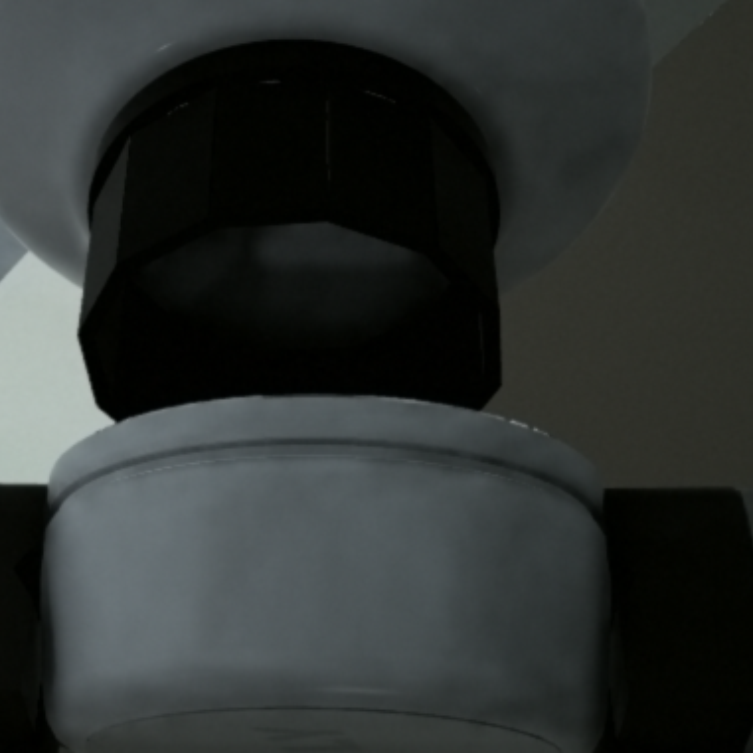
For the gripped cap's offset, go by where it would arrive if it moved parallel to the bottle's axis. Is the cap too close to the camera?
Yes.

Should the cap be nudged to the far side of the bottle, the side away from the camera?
Yes

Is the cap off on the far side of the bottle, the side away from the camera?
No

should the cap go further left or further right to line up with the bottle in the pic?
further left

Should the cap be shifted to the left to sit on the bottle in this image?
Yes

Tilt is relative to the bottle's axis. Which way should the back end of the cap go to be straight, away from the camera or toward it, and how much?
Toward the camera, 19 degrees.

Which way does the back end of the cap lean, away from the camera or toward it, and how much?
Away from the camera, 19 degrees.
